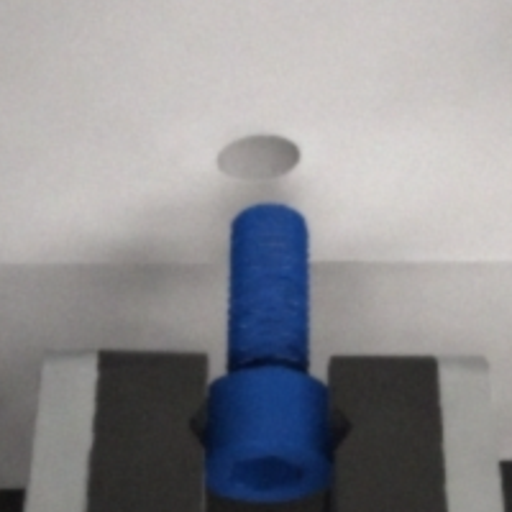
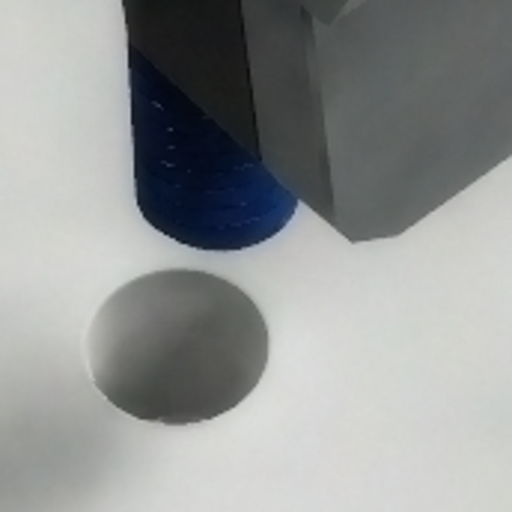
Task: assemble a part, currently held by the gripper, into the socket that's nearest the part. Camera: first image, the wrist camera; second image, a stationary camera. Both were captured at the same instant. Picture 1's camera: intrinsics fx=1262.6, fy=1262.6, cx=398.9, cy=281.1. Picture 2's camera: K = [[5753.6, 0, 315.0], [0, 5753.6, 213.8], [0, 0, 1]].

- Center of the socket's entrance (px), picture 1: (258, 160)
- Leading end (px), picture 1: (269, 227)
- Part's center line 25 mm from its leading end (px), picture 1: (267, 443)
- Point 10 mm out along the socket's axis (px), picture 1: (268, 238)
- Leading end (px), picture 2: (218, 195)
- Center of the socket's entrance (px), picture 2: (176, 345)
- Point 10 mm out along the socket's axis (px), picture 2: (171, 234)
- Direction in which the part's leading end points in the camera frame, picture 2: [0.02, 0.68, 0.74]
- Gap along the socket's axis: 10.4 mm
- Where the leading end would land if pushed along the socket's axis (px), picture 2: (222, 312)
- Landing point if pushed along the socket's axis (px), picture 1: (259, 144)
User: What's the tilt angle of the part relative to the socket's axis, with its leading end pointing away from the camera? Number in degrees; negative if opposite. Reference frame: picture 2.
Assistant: -9
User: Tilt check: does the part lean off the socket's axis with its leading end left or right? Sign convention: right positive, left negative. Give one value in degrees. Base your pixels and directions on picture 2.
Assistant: 0
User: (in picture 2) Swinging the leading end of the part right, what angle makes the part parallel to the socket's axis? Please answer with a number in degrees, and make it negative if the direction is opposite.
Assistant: 0
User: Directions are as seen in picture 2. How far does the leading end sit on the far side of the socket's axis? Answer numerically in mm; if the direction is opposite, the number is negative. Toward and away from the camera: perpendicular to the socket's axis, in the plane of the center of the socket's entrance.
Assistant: 1.9
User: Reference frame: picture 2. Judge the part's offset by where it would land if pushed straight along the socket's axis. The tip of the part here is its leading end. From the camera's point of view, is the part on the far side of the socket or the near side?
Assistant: The far side
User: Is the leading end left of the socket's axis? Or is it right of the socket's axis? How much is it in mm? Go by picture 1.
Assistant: Right, 0.3 mm
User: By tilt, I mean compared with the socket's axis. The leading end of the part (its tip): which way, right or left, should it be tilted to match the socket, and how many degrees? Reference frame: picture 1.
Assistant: Left, 7°
